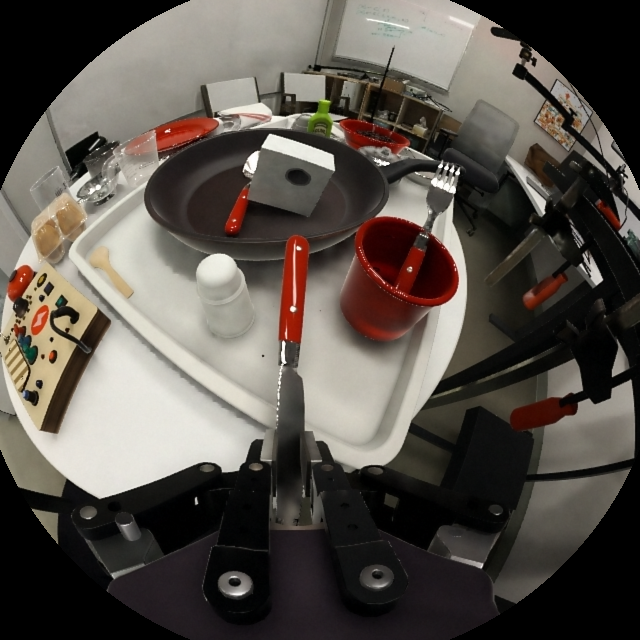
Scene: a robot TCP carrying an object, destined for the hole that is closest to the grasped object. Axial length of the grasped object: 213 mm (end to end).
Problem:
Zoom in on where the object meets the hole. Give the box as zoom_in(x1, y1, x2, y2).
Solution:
zoom_in(200, 150, 410, 360)
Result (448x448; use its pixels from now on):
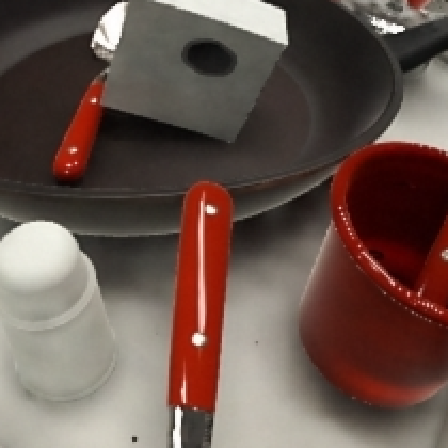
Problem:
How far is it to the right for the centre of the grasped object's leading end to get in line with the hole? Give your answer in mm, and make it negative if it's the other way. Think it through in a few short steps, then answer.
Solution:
Leading end at [210, 186], hole at [209, 58]
Gap along the axis ≈ 104.9 mm
Pushed straight in, it lands at [225, 56]
Its miss has a component of 15.6 px to the right
Scale that way ≈ 1.94 px/mm
Offset = 15.6 / 1.94 = 8.0 mm
So: -8.0
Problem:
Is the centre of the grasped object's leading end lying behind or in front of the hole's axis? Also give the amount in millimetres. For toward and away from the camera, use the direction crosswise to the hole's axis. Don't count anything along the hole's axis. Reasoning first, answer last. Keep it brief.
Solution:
Leading end at [210, 186], hole at [209, 58]
Gap along the axis ≈ 104.9 mm
Pushed straight in, it lands at [225, 56]
Its miss has a component of 3.8 px toward the viewer
Scale that way ≈ 1.62 px/mm
Offset = 3.8 / 1.62 = 2.3 mm
So: 2.3 mm in front
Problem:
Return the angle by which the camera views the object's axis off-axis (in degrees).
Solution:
44
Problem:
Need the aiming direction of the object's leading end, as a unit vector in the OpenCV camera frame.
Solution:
[0.01, -0.90, 0.44]
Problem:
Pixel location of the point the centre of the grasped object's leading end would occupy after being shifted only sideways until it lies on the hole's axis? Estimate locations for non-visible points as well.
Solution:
[188, 188]
